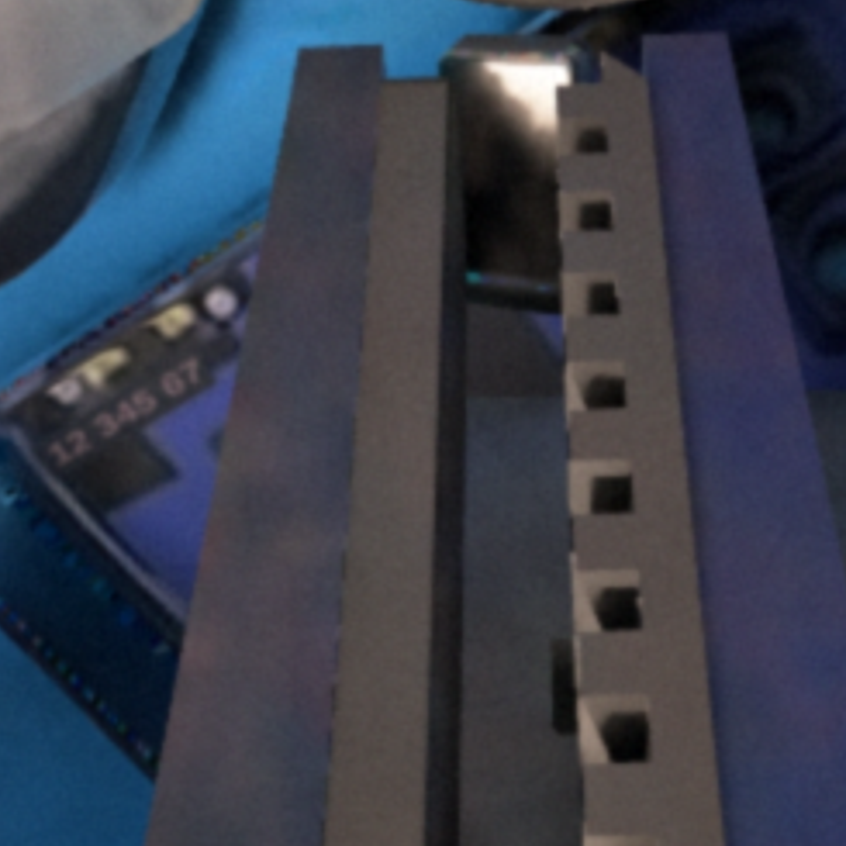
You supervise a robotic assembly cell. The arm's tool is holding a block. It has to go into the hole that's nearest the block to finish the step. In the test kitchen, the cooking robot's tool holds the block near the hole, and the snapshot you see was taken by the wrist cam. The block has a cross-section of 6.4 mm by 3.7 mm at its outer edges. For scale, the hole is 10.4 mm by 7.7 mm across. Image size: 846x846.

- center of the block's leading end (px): (524, 299)
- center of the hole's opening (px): (645, 682)
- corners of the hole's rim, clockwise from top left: (550, 639), (731, 634), (749, 729), (550, 734)
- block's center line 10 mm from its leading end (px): (518, 99)
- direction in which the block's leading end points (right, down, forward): [0.02, 0.94, 0.34]
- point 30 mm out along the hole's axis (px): (643, 170)
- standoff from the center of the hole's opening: 24.3 mm
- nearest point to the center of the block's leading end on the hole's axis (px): (644, 279)
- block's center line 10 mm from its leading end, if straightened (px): (517, 99)
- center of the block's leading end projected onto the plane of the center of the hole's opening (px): (538, 708)
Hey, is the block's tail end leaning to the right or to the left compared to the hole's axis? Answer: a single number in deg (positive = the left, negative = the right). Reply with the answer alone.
-0.3
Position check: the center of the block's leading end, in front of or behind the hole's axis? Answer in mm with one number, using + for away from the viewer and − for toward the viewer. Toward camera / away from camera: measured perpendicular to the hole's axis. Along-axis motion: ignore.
-1.9
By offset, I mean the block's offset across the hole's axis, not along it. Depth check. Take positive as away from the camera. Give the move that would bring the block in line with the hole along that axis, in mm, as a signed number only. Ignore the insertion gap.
+1.9
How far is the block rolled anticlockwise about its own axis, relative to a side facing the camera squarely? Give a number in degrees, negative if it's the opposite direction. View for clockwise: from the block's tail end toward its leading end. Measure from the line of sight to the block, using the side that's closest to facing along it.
-14.2
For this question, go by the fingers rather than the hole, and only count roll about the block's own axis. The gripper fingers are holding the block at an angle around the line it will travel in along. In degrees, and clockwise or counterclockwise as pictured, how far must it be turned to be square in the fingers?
13.2 degrees, counterclockwise
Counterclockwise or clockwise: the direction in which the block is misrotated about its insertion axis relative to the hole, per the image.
clockwise
